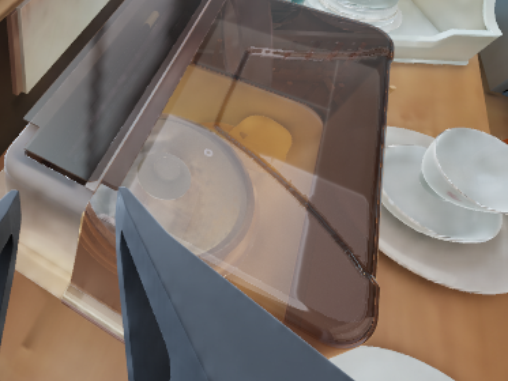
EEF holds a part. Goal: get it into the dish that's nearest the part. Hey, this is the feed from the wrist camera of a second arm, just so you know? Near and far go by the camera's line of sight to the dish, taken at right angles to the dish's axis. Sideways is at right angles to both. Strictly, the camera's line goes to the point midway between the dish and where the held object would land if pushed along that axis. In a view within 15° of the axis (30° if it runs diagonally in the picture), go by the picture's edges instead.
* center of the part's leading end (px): (438, 183)
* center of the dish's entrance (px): (435, 188)
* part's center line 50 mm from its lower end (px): (477, 170)
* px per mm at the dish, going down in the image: 0.9
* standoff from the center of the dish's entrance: 4.7 mm
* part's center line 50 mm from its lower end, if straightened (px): (474, 165)
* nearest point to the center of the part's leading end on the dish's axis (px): (438, 187)
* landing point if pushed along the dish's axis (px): (435, 185)
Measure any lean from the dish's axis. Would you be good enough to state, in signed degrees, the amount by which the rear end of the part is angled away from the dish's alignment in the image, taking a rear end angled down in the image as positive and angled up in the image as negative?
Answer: +7.0°
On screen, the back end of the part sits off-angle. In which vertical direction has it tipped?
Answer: Down
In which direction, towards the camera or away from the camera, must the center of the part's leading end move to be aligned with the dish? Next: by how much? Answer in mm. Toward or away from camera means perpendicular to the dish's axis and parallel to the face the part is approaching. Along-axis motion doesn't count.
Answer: Hard to tell from this view: probably between 10.0 mm towards and 1.0 mm away. I'd look again from closer, or from another side.
